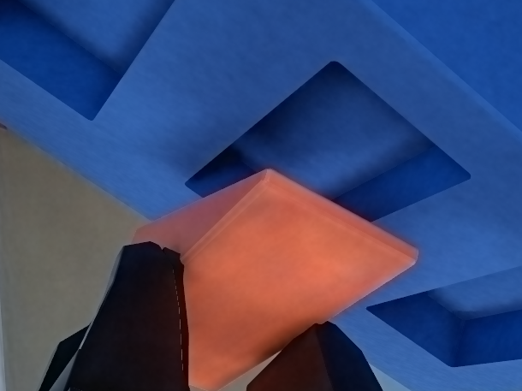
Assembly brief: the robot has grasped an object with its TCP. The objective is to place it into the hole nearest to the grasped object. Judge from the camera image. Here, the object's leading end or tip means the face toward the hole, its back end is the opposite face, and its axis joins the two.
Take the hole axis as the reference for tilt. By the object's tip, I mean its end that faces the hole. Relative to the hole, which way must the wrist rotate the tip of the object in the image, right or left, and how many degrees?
Right, 7 degrees
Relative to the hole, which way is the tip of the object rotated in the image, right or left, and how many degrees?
Left, 7 degrees
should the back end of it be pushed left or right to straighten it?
left
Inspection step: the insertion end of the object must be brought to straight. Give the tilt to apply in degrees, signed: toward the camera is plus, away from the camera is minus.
-10°
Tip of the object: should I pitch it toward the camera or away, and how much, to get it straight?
Away, 10°
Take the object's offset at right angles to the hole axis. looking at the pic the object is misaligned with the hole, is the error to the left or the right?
to the left
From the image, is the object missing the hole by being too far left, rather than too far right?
Yes
